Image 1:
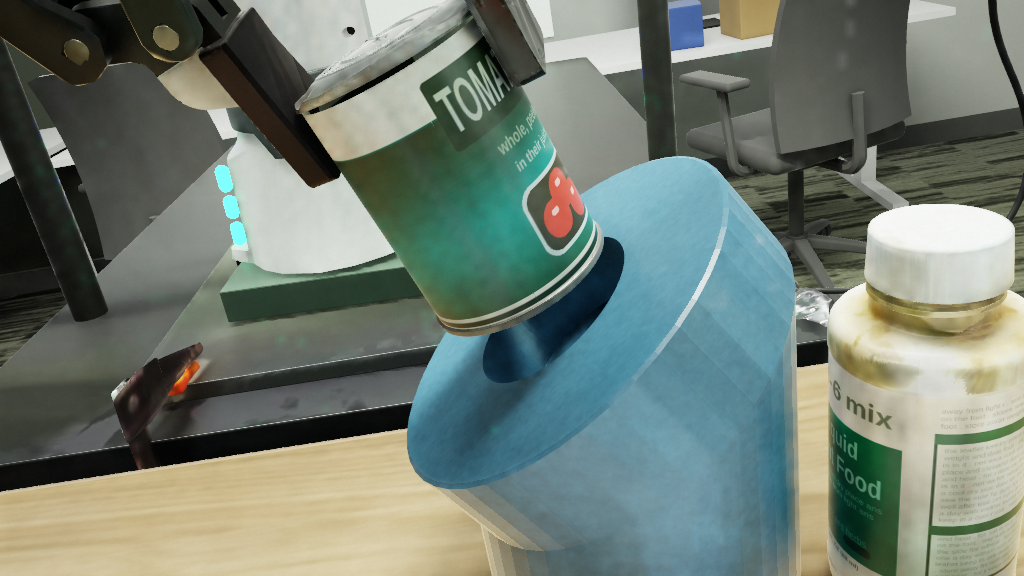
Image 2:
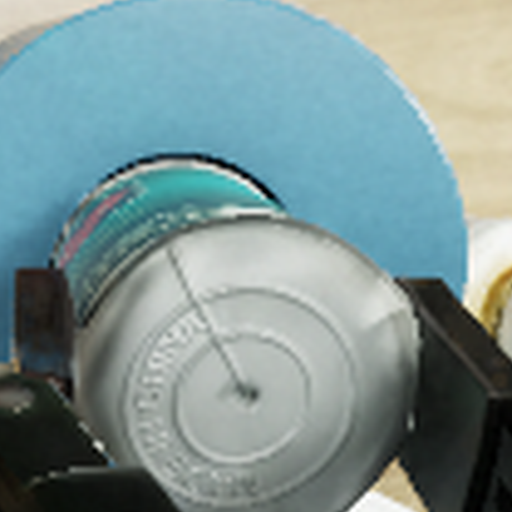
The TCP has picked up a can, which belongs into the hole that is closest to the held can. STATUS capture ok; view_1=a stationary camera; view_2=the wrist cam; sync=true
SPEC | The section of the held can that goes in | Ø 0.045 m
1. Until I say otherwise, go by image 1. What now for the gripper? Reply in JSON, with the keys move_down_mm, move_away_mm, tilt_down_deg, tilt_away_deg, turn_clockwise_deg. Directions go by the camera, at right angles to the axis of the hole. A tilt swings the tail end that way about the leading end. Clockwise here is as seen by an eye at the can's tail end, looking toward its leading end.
{"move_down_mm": 0.3, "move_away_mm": -0.8, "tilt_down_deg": 14, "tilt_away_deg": 4, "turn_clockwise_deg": 0}
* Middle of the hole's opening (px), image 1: (550, 307)
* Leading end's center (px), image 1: (519, 276)
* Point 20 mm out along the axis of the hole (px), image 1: (494, 254)
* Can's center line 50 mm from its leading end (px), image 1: (411, 95)
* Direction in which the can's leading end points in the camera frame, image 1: [0.47, 0.78, 0.42]
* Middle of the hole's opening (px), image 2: (177, 275)
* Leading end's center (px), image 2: (171, 285)
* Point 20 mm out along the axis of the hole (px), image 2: (165, 303)
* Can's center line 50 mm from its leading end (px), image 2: (223, 366)
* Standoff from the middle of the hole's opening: 11.2 mm
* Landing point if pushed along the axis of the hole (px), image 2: (178, 271)
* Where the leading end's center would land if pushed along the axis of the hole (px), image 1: (550, 305)
